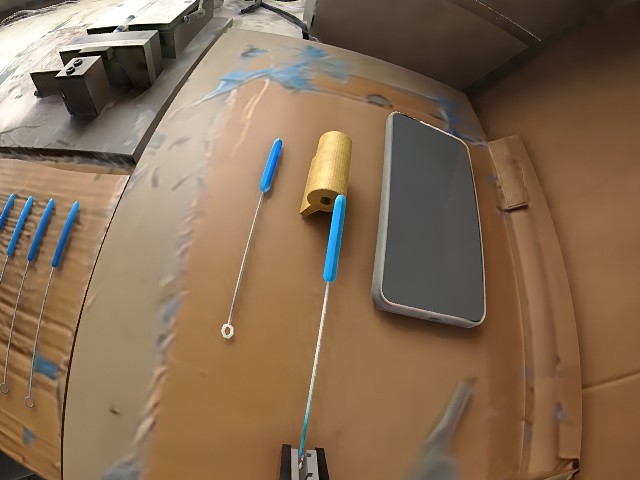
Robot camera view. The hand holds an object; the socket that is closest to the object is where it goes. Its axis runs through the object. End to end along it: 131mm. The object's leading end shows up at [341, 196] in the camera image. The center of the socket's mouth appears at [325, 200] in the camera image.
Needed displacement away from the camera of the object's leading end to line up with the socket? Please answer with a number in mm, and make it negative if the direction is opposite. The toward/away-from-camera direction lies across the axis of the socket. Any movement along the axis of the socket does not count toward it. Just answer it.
8.4
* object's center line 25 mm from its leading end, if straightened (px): [335, 239]
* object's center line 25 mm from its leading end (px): [334, 240]
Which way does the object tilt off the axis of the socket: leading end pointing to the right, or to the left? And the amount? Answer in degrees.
0.1 deg right
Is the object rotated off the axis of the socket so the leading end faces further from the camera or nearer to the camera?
nearer
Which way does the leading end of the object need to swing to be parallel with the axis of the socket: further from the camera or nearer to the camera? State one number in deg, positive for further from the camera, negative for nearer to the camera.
4.7
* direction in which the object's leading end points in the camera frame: [0.16, -0.91, 0.38]
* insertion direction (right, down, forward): [0.15, -0.88, 0.46]
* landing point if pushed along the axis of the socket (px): [341, 193]
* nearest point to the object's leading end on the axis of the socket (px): [325, 203]
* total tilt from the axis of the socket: 4.7 deg
